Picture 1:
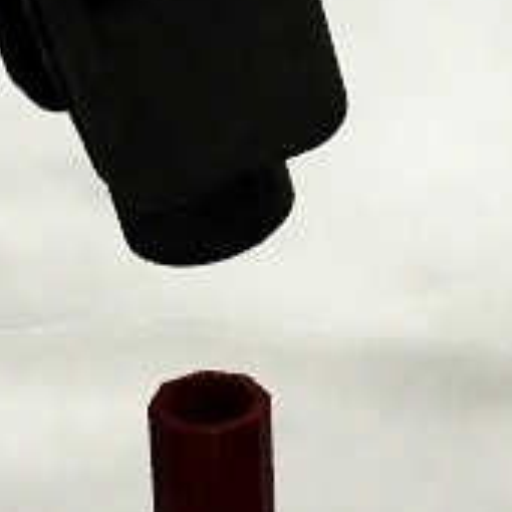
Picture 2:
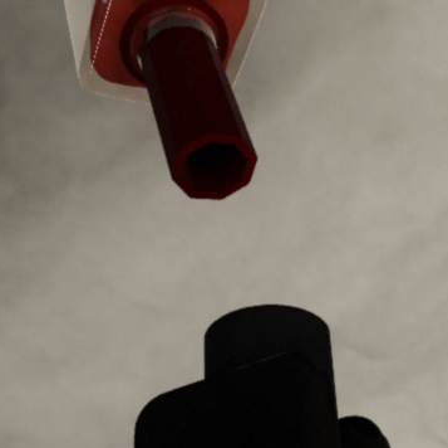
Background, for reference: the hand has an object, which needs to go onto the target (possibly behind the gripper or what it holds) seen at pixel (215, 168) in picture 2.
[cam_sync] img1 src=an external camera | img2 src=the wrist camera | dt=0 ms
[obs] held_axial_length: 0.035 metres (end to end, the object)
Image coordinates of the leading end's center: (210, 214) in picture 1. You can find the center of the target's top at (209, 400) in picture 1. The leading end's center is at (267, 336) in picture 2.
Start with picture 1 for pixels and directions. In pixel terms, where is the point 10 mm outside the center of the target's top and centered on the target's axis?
(205, 316)

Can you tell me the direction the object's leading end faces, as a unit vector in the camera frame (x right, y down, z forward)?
[0.20, 0.82, 0.53]

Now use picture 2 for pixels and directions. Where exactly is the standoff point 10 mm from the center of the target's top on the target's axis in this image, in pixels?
(230, 215)

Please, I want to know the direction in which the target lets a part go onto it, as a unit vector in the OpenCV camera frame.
[-0.30, -0.74, 0.60]

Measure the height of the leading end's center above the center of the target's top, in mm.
25.6 mm

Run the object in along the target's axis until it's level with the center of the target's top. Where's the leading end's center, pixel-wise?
(225, 207)

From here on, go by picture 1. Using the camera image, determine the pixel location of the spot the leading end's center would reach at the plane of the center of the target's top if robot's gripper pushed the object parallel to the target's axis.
(220, 442)

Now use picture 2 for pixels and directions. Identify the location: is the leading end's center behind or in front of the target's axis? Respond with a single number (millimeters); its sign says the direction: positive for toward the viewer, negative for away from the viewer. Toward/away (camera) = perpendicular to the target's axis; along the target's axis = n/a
-8.3

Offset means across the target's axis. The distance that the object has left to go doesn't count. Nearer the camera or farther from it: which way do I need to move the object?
Nearer the camera.

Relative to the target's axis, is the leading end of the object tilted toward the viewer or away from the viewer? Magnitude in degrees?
Toward, 5 degrees

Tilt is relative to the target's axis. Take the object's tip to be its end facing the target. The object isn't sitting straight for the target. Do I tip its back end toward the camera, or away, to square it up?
Toward

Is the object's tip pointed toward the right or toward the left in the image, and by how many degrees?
Toward the right, 13°

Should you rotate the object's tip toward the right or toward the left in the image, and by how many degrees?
Toward the left, 13°
